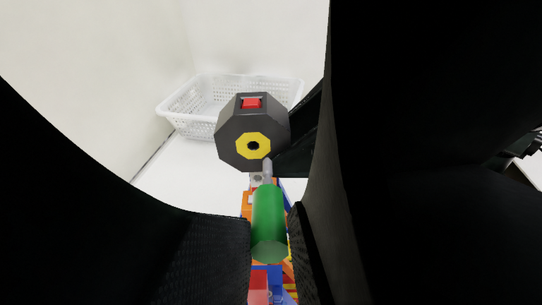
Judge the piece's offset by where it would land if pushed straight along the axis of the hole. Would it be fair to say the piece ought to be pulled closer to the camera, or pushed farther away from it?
pulled

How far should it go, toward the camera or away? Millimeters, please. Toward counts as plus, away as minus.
+4.1 mm

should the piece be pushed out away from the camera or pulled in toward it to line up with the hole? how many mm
pulled in toward the camera, 4.1 mm

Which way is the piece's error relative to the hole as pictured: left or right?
Right

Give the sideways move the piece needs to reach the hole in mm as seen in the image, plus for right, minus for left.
-9.0 mm

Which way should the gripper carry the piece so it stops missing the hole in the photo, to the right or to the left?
It should carry it to the left.

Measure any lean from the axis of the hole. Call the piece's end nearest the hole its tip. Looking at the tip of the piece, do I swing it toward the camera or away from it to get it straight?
Toward
